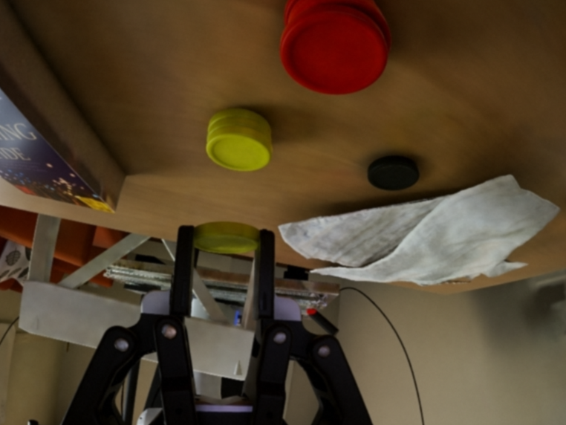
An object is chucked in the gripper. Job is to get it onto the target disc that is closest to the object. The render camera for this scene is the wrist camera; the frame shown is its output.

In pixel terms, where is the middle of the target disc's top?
(238, 154)
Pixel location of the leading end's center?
(226, 233)
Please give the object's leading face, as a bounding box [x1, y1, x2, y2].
[191, 220, 261, 242]
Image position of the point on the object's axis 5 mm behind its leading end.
(226, 243)
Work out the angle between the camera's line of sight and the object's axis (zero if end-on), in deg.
72
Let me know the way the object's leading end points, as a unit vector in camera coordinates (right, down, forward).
[0.03, -0.96, 0.27]
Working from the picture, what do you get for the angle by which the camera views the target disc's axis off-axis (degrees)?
56
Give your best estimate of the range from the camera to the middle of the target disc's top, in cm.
14.5 cm
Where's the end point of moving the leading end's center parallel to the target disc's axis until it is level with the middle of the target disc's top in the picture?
(238, 161)
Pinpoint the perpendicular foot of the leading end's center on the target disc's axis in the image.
(226, 228)
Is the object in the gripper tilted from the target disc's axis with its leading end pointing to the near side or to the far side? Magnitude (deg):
0 degrees
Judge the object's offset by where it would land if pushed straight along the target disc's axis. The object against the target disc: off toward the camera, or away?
away
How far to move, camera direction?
6 mm toward the camera.
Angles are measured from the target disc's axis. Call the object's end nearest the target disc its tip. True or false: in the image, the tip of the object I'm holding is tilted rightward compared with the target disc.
False
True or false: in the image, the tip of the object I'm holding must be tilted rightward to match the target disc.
True
